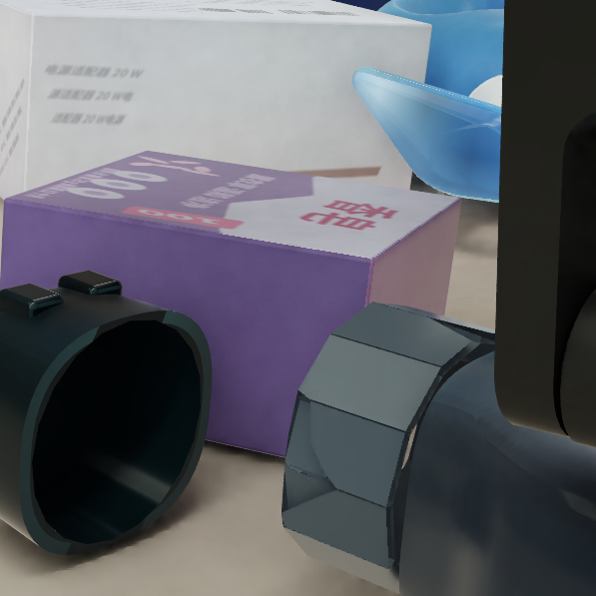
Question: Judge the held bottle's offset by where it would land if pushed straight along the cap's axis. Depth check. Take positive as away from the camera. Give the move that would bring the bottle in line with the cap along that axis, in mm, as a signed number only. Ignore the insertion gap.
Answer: -1.4
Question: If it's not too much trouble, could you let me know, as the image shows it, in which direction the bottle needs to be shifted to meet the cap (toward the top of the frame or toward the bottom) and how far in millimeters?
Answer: Toward the bottom of the frame, 13.2 mm
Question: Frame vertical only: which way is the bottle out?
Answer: Toward the top
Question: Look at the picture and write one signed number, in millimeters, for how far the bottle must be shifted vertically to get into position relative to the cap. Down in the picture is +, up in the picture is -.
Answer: +13.2 mm
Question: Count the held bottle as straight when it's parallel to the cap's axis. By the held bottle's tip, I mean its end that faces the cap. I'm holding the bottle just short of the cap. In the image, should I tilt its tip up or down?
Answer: Up
